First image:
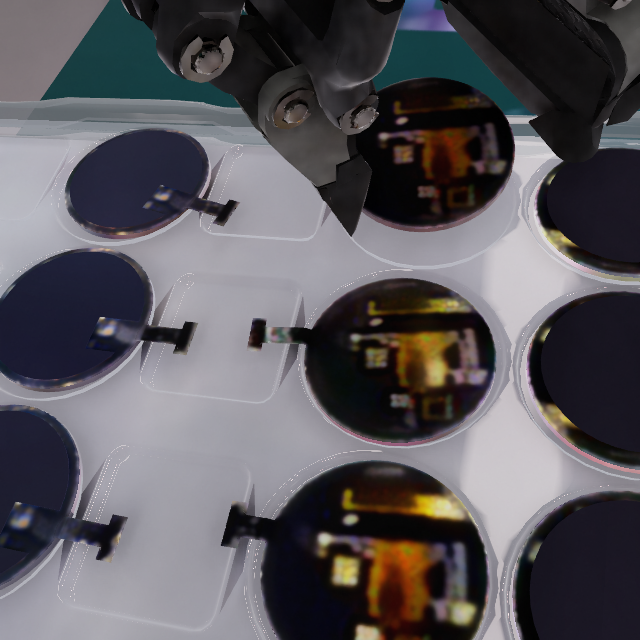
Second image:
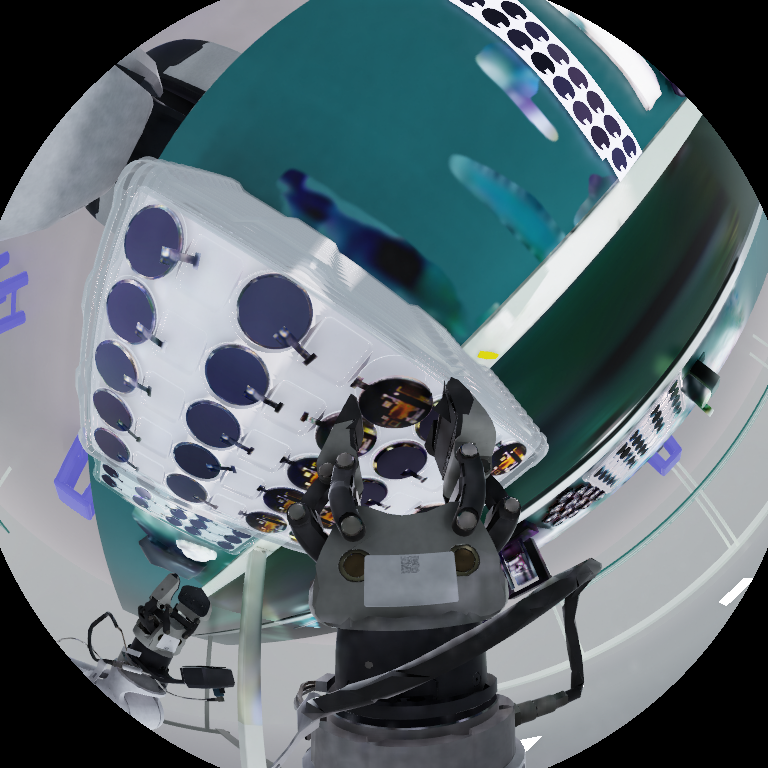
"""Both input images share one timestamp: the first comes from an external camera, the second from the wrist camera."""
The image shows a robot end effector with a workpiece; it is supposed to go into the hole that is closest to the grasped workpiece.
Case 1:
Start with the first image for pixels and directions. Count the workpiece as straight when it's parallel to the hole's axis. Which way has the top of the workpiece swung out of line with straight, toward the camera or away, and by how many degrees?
Toward the camera, 13.4°
